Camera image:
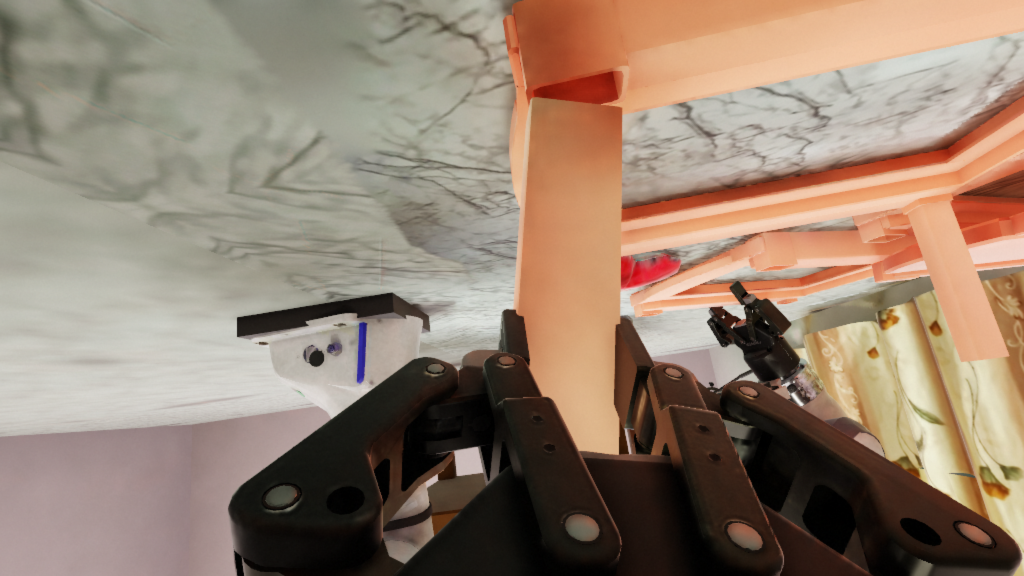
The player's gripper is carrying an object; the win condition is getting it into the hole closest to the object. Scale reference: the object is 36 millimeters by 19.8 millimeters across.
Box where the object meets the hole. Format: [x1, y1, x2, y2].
[300, 0, 790, 490]
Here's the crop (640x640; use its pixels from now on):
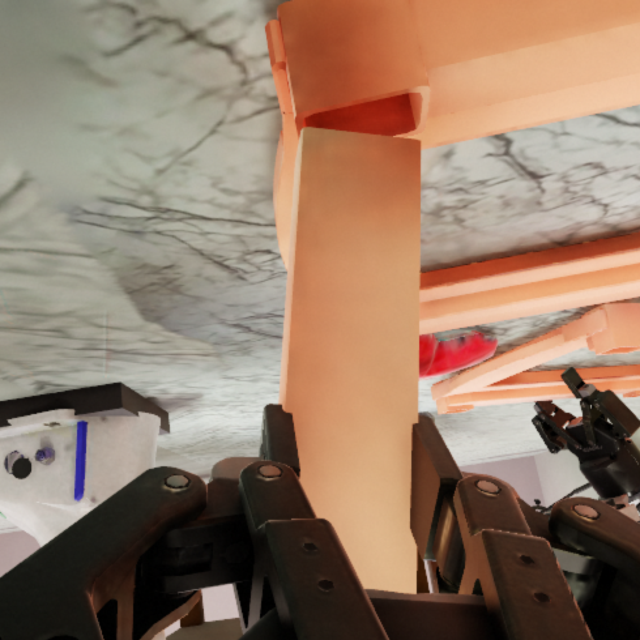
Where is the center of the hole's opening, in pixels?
[362, 123]
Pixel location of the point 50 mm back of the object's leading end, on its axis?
[349, 305]
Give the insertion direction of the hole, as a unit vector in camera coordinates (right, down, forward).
[-0.14, -0.96, 0.24]
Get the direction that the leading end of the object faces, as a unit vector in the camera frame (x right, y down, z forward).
[0.07, -0.96, 0.25]
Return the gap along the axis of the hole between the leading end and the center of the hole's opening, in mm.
9.6 mm
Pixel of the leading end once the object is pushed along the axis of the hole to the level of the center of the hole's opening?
[350, 126]
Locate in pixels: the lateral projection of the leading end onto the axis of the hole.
[367, 150]
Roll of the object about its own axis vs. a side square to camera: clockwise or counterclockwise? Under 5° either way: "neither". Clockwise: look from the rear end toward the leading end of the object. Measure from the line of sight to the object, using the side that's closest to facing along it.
Clockwise
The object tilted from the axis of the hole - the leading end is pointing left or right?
Right
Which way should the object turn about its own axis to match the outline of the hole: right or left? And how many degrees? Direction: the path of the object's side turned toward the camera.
Left, 14°
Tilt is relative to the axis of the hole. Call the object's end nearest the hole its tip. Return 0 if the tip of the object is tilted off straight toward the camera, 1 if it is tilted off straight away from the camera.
1
